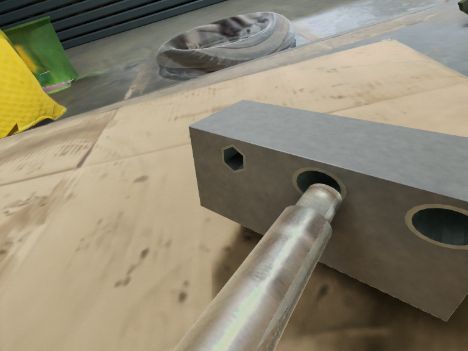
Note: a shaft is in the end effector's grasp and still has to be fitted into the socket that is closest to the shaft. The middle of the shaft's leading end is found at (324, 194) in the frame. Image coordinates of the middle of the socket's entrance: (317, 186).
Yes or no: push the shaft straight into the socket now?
No. Move the shaft 3.8 mm to the left and 2.4 mm away from the viewer. Then guide it straight in.
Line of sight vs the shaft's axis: 39°
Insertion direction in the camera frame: [0.59, -0.47, 0.66]
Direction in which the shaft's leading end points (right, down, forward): [0.58, -0.48, 0.66]
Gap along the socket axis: 5.0 mm
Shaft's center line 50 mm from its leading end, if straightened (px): (246, 307)
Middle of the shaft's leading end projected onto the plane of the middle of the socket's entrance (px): (329, 187)
